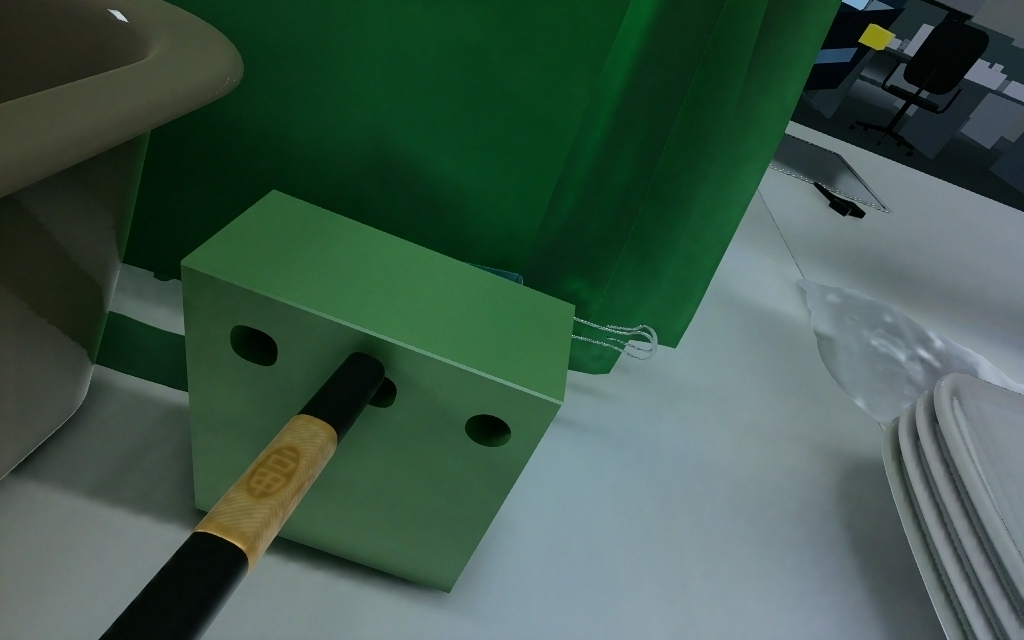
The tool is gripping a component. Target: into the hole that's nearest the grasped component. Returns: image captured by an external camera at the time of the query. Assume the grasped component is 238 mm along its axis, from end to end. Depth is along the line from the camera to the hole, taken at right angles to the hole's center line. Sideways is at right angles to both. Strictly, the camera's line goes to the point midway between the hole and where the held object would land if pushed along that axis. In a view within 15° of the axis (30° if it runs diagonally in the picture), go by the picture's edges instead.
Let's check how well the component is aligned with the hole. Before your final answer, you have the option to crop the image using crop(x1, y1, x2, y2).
crop(220, 250, 510, 540)
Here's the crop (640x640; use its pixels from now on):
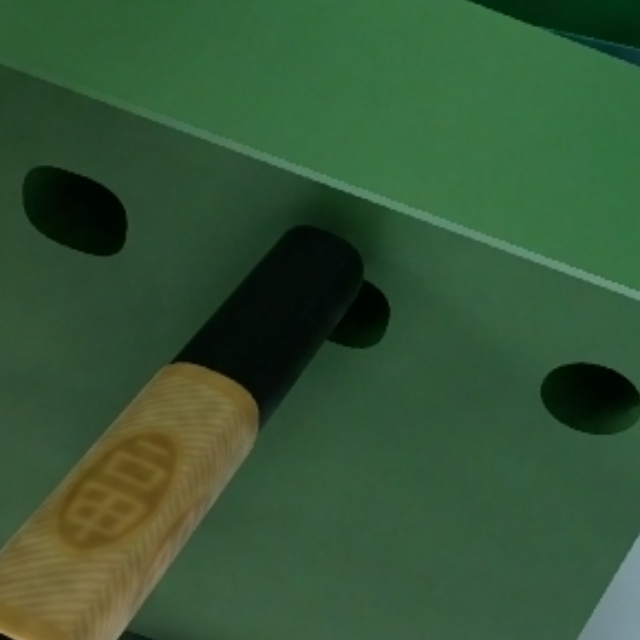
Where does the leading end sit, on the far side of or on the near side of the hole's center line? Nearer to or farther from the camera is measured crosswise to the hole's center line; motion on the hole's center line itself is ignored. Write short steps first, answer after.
Leading end at (323, 261), hole at (337, 307)
Gap along the axis ≈ 1.7 mm
Pushed straight in, it lands at (332, 247)
Its miss has a component of 51.6 px to the near side
Scale that way ≈ 8.77 px/mm
Offset = 51.6 / 8.77 = 5.9 mm
Answer: near side
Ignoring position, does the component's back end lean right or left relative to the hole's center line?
left
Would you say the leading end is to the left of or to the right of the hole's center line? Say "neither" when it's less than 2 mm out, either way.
left
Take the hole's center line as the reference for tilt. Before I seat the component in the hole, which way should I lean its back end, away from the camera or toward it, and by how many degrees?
Away from the camera, by 7 degrees.
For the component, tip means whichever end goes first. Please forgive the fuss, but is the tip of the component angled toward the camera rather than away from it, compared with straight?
No
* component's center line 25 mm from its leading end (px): (137, 498)
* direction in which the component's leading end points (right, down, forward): [0.19, -0.46, 0.87]
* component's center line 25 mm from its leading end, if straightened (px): (161, 545)
